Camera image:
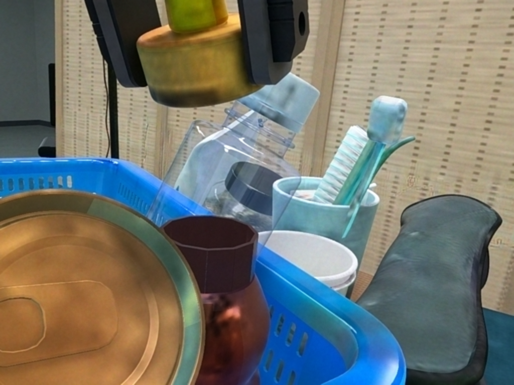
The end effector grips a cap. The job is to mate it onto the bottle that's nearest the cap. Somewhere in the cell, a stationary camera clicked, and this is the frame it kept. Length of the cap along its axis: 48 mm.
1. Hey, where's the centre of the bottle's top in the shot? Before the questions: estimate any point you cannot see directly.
[209, 230]

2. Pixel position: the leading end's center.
[212, 86]

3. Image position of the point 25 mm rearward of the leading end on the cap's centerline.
[196, 6]

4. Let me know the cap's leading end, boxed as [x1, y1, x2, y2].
[152, 67, 272, 110]

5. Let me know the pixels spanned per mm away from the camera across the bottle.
1.0

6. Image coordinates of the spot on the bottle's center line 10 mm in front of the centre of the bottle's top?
[211, 203]

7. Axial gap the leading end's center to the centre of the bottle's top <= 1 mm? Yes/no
No

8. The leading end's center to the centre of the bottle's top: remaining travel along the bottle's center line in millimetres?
49.9 mm

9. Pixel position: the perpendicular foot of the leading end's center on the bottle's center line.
[219, 87]

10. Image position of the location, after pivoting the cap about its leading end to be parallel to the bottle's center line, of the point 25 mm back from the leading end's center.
[217, 6]

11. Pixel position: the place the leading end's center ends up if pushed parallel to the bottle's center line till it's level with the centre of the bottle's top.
[204, 226]

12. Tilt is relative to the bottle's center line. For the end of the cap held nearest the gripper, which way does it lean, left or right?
left

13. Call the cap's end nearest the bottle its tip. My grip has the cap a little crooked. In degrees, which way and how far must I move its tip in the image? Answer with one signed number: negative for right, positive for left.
15°

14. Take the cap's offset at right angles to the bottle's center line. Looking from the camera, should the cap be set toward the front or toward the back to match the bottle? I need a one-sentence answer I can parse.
It should be set toward the front.

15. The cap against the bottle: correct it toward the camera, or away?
toward the camera

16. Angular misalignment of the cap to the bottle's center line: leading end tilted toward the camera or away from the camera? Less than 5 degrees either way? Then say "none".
Away
